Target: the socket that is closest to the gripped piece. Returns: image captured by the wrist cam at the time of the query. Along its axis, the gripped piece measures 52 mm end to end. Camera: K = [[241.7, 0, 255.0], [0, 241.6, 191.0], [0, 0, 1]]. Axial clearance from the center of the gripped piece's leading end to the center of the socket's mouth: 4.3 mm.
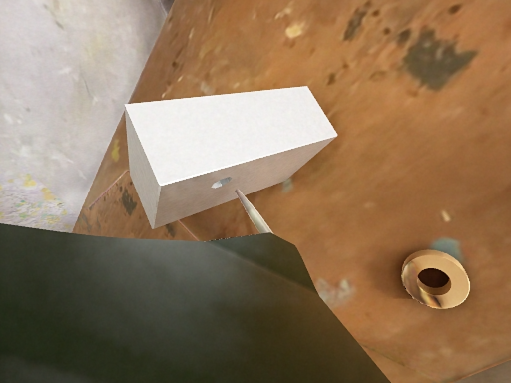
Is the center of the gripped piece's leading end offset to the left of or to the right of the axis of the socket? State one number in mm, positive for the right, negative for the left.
+4.2

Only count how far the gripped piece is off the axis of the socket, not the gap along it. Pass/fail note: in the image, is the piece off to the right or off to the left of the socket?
Off to the right

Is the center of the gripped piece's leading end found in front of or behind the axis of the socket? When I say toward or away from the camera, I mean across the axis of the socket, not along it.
behind

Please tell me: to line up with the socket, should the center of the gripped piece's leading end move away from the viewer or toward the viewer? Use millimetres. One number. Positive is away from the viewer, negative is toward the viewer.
-4.4

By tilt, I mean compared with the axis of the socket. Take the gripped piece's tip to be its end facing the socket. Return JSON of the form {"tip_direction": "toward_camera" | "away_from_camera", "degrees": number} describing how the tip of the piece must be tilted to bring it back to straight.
{"tip_direction": "toward_camera", "degrees": 8}

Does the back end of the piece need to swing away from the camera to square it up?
Yes

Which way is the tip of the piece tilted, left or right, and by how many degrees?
Left, 8 degrees
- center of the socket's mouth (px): [221, 182]
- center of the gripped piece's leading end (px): [235, 189]
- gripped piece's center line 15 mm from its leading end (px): [254, 215]
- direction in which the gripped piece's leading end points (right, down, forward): [-0.56, -0.77, 0.31]
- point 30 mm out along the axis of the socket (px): [252, 245]
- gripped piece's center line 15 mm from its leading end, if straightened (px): [250, 219]
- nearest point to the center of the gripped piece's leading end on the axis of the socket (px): [225, 191]
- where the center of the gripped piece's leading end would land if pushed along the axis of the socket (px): [231, 180]
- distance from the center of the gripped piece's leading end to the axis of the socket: 6.1 mm
